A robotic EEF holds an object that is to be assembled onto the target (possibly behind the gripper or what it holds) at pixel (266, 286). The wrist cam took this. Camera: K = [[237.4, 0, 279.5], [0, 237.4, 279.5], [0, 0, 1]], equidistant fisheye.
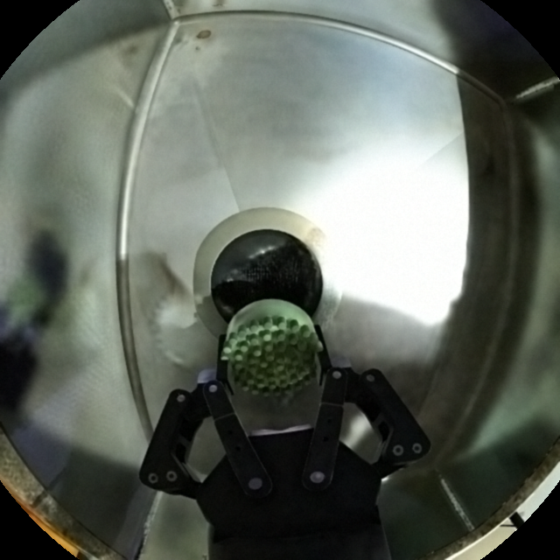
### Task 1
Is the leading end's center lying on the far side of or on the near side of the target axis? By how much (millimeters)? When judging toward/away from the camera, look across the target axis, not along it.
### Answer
far side, 32.3 mm
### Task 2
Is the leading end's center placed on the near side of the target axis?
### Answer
no
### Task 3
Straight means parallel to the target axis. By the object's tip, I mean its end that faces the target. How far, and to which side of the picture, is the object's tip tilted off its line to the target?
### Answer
2° to the left
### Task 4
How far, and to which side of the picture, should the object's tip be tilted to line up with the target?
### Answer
2° to the right
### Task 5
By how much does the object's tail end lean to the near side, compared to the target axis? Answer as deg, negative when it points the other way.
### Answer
-14
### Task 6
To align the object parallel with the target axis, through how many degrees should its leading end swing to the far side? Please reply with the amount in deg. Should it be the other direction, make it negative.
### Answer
14
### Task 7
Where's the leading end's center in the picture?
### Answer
(270, 333)
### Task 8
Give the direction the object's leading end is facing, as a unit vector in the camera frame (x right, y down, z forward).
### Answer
[-0.07, -0.41, 0.91]
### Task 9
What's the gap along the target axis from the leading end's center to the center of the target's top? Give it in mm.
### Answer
Hard to tell when looking along the axis: roughly 7 to 26 mm. A side view would settle it.
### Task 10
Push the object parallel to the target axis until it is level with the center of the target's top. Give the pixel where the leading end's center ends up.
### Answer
(270, 328)
